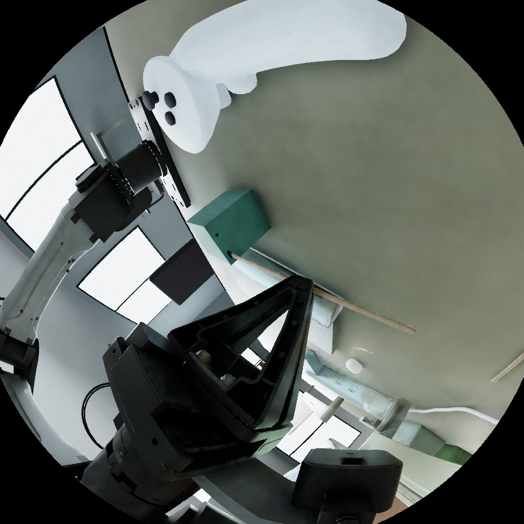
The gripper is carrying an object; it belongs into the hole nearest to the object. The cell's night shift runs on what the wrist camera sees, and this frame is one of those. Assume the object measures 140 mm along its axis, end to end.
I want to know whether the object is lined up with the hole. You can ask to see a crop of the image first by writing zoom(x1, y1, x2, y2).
zoom(190, 190, 290, 290)
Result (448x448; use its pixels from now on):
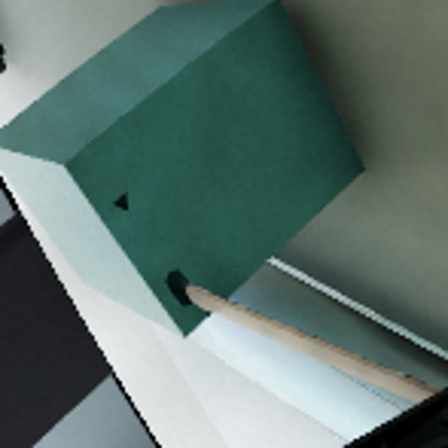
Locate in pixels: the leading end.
x=189, y=292
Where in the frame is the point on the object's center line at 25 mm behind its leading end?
x=280, y=331
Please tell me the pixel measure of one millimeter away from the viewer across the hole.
4.5
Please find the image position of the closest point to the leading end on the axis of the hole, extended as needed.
x=189, y=291
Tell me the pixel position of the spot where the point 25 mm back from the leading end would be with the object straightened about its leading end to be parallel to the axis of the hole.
x=266, y=327
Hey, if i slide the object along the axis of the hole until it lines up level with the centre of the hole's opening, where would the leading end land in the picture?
x=181, y=289
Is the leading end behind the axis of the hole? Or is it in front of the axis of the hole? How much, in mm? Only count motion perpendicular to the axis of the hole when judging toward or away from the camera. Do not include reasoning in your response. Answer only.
0.1 mm behind
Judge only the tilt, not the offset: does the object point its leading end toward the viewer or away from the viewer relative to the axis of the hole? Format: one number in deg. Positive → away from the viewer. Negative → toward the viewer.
-7.2
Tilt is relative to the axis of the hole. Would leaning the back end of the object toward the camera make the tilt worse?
No
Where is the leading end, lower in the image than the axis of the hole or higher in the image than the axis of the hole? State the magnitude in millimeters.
0.2 mm lower
